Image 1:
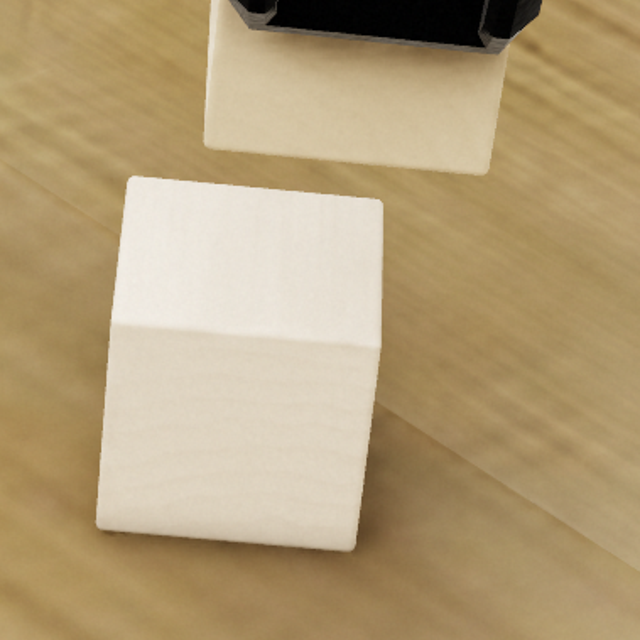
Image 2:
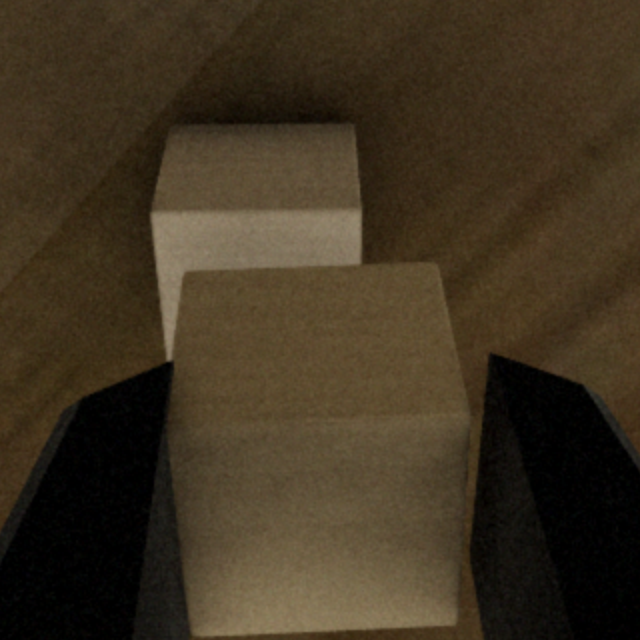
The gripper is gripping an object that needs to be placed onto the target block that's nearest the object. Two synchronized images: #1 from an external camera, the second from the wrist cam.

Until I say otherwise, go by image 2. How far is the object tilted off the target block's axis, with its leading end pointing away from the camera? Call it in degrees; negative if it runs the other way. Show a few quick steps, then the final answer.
Leading end at x=314, y=367
20 mm back along its center line: x=318, y=481
If it were straight, that would be at x=315, y=483
The difference has a component of 2.3 px closer to the camera
At about 7.28 px/mm, that's 2.3 / 7.28 = 0.3 mm
Its rear end leans asin(0.3 / 20) = 1° that way, so its leading end points farther from the camera
Final answer: 1
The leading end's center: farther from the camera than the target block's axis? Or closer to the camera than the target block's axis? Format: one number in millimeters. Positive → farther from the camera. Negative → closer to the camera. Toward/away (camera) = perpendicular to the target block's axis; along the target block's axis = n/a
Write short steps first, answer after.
Image 2: leading end at x=314, y=367, target block at x=260, y=300
Image 1: leading end at x=345, y=88, target block at x=251, y=255
Let g be the gap along the axis, d the offset away from image 2's camera, and s the offset to the right in image 2
s ≈ 7.1 mm
In image 2 it looks 7.4 mm out along the axis: 0.55 g + 0.84 d - 0.03 s = 7.4
In image 1 it looks 17.6 mm out along the axis: 0.83 g + 0.02 d - 0.55 s = 17.6
Solving: g = 26.1 mm, d = -8.0 mm
Final answer: -8.0
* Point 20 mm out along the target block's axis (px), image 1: x=268, y=94
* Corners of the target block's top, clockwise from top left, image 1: x=127, y=172, x=385, y=196, x=382, y=344, x=110, y=318
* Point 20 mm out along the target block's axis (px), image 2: x=255, y=388
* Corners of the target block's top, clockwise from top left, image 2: x=148, y=212, x=362, y=209, x=360, y=379, x=167, y=382
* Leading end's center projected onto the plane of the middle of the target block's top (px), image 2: x=313, y=253
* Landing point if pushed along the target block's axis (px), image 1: x=320, y=302
